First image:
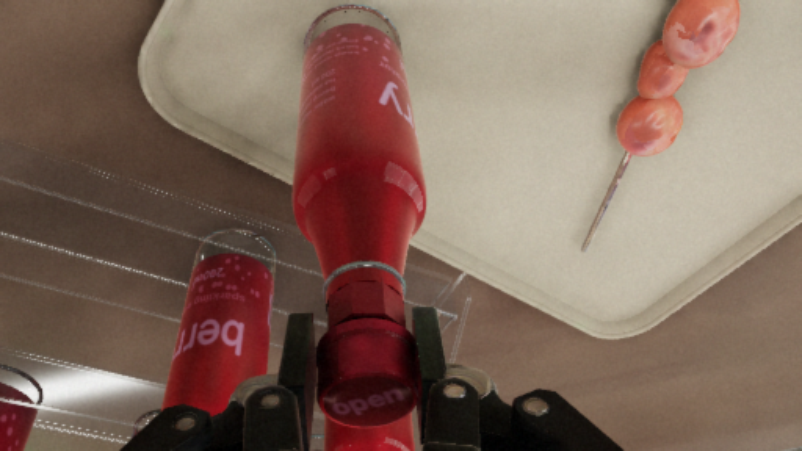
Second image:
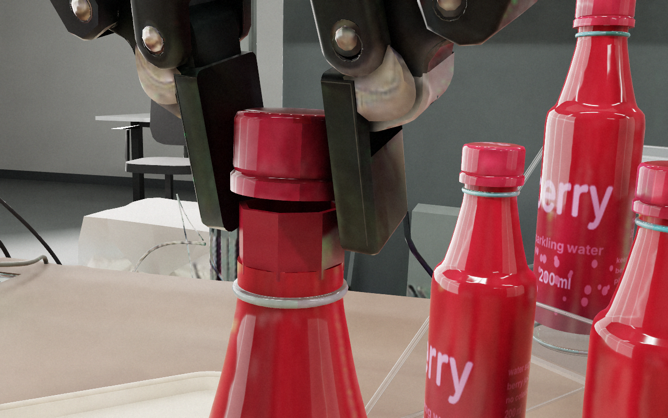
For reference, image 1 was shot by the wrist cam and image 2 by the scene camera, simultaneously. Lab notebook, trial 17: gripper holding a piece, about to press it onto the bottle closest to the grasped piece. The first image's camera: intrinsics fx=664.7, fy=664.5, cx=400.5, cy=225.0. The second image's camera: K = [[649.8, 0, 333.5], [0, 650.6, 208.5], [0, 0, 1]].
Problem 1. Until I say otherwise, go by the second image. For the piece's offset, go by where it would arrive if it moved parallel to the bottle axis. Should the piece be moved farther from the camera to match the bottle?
No

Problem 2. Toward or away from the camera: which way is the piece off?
Away from the camera

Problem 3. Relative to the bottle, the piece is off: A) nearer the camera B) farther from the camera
B

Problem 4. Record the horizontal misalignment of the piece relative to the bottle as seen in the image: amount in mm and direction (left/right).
1 mm right

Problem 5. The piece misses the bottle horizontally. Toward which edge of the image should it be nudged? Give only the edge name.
left

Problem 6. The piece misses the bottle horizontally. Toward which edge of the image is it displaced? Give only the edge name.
right
